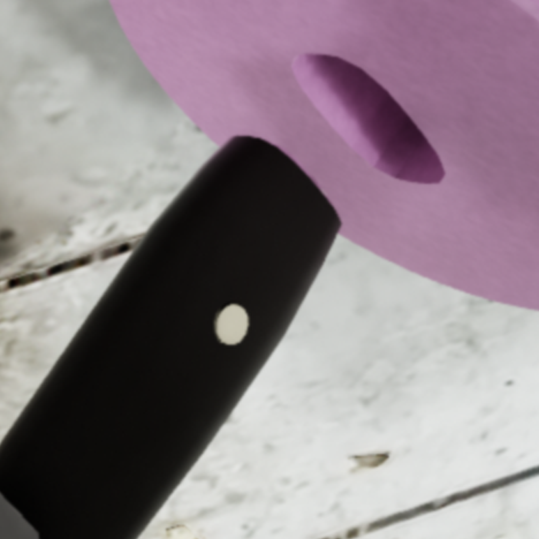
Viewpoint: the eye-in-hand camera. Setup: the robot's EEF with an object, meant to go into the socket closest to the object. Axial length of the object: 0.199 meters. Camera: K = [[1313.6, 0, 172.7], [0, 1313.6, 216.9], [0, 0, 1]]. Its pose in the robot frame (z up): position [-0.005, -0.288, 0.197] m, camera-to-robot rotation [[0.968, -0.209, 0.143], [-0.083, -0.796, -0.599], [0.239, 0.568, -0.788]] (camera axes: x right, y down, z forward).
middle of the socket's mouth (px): [368, 120]
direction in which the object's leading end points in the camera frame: [0.58, -0.73, 0.36]
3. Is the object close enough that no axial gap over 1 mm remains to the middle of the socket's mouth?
no
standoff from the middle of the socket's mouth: 9.1 mm
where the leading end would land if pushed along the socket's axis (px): [341, 111]
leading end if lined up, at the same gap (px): [324, 186]
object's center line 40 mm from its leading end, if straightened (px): [84, 493]
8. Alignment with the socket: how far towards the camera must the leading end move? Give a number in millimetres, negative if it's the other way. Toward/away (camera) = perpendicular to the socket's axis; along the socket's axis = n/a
1.7
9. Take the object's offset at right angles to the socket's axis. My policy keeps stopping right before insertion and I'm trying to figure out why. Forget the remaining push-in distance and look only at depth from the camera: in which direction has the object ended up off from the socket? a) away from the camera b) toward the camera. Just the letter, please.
a
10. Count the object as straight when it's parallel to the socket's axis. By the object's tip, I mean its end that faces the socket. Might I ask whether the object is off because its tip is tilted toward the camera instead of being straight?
No
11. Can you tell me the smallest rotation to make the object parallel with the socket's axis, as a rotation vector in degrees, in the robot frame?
[3, 0, 4]
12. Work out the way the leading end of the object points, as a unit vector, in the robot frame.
[0.76, 0.32, -0.56]
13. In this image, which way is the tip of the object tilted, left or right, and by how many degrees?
Right, 3 degrees
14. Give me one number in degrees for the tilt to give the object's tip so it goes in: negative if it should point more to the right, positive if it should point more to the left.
+3°
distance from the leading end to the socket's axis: 3.4 mm
